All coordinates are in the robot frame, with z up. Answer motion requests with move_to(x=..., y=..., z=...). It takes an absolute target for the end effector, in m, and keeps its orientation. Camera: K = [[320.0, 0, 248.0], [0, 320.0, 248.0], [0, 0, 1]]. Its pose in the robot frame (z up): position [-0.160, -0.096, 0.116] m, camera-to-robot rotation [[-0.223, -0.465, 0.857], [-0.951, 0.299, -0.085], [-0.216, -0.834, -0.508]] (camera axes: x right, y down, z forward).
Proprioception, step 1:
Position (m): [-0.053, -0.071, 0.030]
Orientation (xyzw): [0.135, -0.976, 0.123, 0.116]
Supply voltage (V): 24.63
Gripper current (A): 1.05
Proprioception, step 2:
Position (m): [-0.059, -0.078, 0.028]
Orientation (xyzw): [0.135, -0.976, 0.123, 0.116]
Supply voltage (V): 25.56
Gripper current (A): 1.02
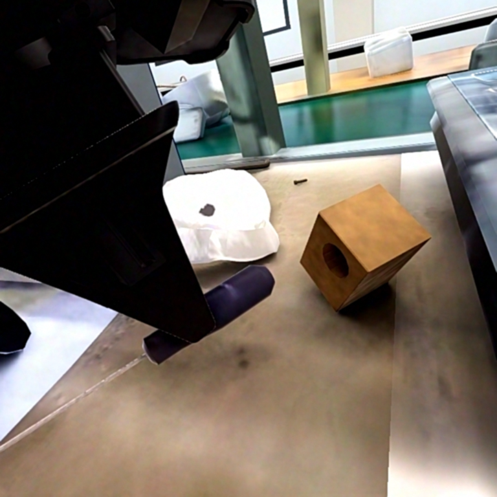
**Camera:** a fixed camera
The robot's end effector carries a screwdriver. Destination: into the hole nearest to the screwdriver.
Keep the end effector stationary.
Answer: move_to(x=-0.059, y=-0.078, z=0.028)
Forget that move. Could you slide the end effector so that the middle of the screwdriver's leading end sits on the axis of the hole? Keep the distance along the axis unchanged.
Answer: move_to(x=-0.069, y=-0.080, z=0.026)
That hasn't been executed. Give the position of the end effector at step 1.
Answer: [-0.053, -0.071, 0.030]
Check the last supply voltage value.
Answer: 25.56 V
